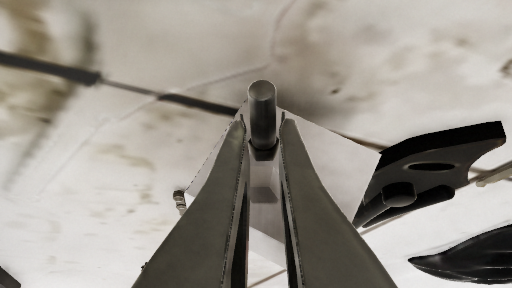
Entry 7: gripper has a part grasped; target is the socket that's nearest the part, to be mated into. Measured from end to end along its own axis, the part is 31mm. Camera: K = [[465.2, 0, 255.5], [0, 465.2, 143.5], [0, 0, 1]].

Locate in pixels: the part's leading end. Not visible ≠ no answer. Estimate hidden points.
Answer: (264, 150)

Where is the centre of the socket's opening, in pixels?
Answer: (263, 184)

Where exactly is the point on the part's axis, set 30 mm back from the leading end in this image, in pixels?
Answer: (261, 92)

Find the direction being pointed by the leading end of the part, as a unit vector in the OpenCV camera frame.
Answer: [0.04, 0.59, 0.81]

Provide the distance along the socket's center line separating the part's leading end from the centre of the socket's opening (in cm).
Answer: 1.49 cm

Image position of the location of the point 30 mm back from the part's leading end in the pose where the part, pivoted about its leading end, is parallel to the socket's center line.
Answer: (271, 101)

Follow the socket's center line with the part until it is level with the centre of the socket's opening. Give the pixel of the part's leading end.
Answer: (261, 169)

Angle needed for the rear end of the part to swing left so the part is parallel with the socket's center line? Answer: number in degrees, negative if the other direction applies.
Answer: -6

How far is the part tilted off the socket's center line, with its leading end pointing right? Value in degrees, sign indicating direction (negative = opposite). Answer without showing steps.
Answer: 6

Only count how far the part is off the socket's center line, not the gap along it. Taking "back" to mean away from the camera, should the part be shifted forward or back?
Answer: forward

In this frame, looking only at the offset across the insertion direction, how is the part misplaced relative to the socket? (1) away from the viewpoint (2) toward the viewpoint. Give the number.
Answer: 1

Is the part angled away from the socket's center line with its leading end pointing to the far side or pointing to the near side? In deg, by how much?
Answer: near side, 6°

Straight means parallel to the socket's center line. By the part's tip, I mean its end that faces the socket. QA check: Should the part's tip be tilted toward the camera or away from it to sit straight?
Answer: The tip should be tilted 6° away from the camera.

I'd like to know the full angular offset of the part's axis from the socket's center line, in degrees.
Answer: 9°
